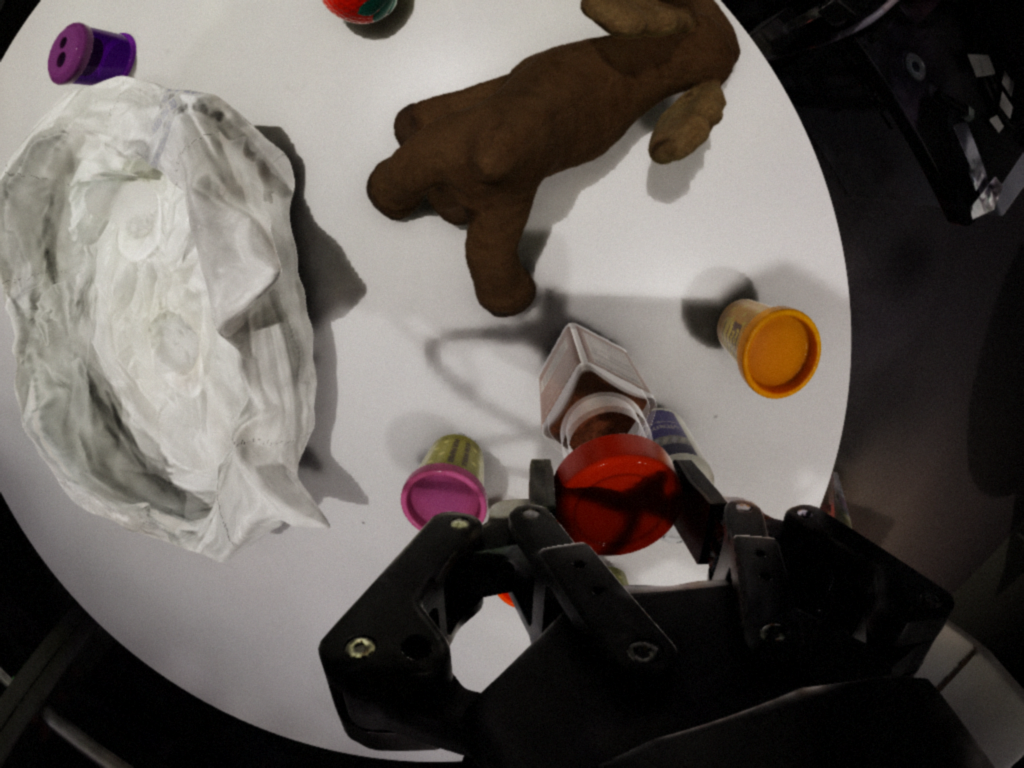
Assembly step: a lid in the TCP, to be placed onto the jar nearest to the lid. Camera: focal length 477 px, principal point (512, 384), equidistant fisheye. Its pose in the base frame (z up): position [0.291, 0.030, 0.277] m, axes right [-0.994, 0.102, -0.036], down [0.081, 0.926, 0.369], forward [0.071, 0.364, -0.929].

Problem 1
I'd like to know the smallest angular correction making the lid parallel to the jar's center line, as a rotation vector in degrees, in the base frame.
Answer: [4, 1, 0]
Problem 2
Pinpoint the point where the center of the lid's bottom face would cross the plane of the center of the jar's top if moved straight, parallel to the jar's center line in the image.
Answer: (602, 443)
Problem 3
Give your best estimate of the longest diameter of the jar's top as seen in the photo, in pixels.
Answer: 92 px
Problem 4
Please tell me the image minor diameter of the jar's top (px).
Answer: 78 px
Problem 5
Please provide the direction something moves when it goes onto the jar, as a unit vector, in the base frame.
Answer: [0.00, 0.00, -1.00]
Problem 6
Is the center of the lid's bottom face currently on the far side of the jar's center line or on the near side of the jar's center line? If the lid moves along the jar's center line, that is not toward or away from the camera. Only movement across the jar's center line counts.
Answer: Near side
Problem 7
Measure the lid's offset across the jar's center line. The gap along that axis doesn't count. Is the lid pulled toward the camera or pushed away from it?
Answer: pulled
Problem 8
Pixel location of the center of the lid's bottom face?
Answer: (613, 486)
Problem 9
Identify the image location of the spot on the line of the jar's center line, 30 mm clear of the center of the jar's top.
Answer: (619, 489)
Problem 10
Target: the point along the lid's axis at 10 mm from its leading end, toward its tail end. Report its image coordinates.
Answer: (618, 504)
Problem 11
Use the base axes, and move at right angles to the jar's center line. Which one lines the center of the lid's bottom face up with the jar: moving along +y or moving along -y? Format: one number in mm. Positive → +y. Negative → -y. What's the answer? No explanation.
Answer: 2.8
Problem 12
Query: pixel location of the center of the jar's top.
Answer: (608, 448)
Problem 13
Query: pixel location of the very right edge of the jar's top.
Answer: (652, 435)
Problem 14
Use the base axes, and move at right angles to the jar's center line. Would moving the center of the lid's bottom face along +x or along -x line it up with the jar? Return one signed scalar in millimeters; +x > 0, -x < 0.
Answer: -2.5
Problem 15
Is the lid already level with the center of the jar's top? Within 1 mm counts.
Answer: No
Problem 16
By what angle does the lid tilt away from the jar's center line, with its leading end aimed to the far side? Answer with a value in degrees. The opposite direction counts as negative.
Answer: -4
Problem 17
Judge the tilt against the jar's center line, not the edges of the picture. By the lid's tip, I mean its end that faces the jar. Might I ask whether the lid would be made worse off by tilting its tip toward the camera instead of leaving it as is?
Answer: Yes
